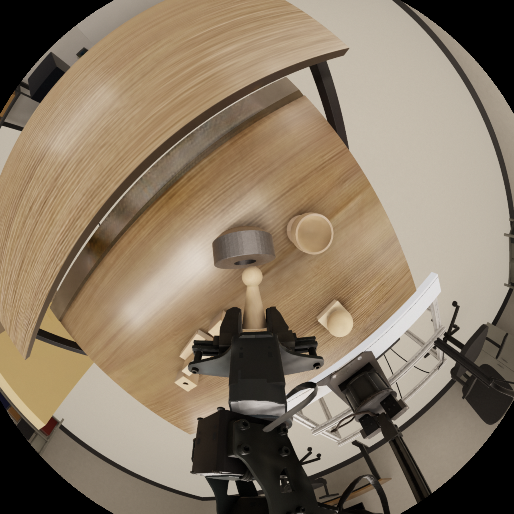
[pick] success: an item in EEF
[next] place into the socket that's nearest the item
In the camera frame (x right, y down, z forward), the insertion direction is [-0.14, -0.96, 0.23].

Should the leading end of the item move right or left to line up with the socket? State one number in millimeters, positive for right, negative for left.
-6

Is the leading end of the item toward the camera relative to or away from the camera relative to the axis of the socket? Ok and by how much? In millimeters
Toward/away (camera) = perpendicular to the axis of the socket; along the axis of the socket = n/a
Hard to tell from this view: probably between 12 mm toward and 9 mm away. A closer look or another angle would help.
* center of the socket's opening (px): [245, 262]
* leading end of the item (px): [251, 266]
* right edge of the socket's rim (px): [256, 260]
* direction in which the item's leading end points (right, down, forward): [-0.05, -0.97, 0.24]
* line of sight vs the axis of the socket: 78 degrees
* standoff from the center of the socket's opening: 6 mm
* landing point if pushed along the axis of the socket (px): [250, 260]
